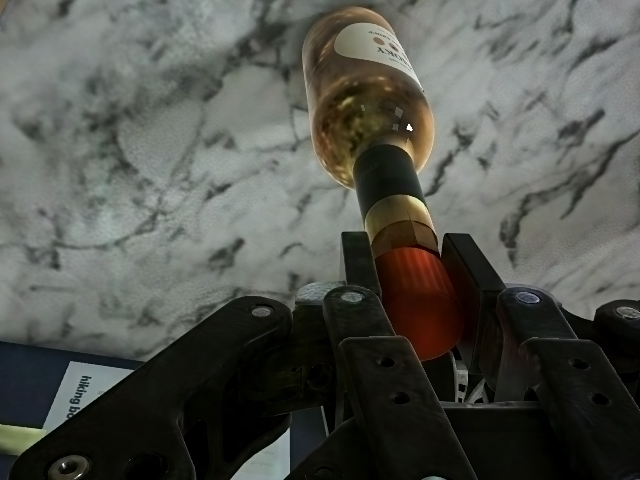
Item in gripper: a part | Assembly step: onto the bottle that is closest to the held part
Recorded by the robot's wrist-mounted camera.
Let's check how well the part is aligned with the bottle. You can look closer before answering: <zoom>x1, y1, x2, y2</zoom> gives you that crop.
<zoom>320, 180, 500, 360</zoom>
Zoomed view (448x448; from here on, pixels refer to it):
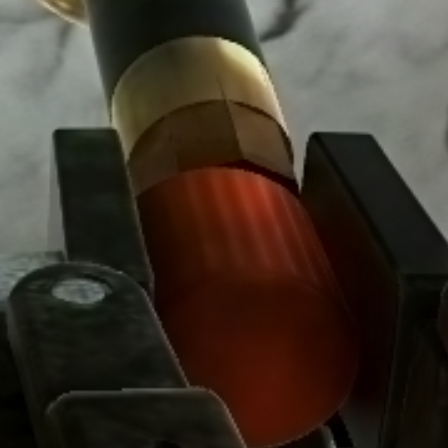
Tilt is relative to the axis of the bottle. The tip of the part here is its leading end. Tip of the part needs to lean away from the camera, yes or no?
No
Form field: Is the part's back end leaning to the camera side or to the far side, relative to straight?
The back end leans 4° to the camera side.
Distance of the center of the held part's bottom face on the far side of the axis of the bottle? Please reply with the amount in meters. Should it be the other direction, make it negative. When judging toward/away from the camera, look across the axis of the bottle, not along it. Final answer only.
-0.0046
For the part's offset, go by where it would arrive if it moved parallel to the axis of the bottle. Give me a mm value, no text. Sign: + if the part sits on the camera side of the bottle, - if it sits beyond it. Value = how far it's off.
4.6
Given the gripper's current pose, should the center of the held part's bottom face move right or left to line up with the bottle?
right
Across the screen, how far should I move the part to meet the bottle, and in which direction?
2.5 mm to the right
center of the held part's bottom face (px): (211, 254)
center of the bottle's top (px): (226, 225)
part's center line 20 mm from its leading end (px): (244, 375)
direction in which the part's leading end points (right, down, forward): [-0.04, -0.53, 0.85]
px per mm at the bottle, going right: 8.8
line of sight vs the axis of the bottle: 41°
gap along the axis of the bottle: 0.0095 m
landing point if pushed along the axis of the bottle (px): (197, 200)
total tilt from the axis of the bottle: 5°
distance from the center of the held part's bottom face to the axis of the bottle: 0.0052 m
